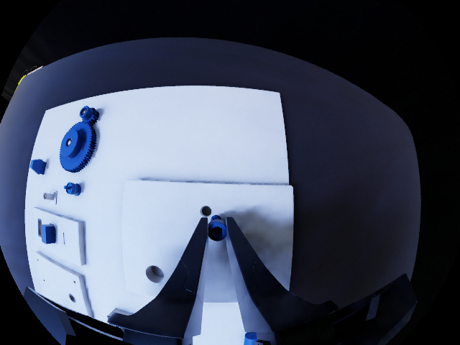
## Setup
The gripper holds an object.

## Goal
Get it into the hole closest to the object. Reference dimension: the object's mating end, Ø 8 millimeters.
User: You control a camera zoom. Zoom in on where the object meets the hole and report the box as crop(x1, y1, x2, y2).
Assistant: crop(170, 160, 270, 260)
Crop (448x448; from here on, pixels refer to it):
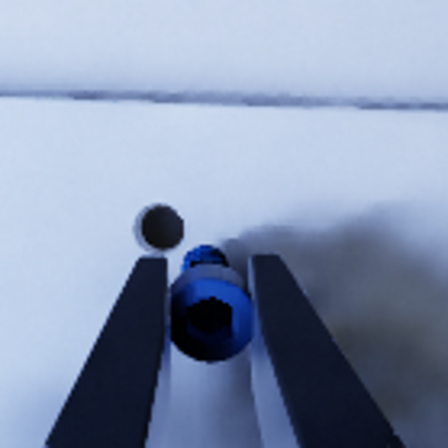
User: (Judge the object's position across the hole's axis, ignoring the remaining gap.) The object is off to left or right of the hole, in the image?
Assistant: Right
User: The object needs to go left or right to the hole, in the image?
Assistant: Left
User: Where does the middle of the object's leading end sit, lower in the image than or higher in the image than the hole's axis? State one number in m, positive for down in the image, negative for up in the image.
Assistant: 0.006
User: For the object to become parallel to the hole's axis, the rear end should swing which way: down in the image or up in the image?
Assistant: Up
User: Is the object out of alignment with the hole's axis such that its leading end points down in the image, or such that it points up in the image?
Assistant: Up
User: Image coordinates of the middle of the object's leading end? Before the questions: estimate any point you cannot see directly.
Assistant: (205, 266)
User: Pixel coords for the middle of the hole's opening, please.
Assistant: (159, 229)
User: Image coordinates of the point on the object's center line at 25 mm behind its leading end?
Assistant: (210, 314)
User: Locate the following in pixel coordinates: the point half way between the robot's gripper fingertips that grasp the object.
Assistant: (200, 275)
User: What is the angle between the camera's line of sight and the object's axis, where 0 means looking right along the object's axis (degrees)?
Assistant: 16 degrees
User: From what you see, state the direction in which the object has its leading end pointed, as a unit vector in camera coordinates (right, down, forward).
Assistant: [-0.11, 0.01, 0.99]
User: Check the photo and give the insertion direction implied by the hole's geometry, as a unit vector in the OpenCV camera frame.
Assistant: [-0.09, 0.21, 0.97]
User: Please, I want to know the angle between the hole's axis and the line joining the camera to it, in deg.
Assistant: 4 degrees
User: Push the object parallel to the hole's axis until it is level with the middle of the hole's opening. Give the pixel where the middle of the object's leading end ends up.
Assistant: (204, 264)
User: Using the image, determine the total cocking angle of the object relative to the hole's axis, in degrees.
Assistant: 12 degrees
